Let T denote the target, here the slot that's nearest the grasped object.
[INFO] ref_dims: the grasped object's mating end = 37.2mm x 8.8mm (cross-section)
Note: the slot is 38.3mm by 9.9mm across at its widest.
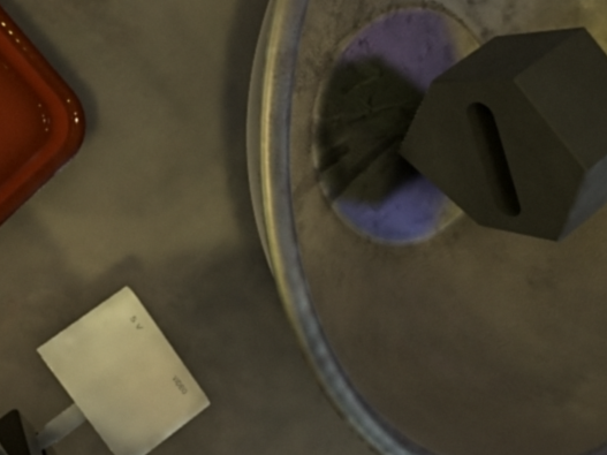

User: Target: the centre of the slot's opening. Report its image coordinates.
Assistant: (494, 161)
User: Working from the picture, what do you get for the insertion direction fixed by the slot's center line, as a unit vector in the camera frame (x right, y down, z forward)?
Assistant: [0.79, -0.57, 0.24]
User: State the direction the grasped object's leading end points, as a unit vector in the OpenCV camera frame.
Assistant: [0.79, -0.58, 0.22]
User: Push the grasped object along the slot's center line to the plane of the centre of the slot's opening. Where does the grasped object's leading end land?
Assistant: (467, 126)
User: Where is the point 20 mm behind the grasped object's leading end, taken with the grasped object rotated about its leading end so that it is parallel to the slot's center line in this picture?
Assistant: (103, 394)
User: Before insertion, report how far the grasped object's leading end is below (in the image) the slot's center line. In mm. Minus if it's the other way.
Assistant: -13
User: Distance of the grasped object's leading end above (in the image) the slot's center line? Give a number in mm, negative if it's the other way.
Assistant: 13
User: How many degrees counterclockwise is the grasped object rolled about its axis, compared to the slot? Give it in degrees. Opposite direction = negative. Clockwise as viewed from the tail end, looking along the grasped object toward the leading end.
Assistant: 16
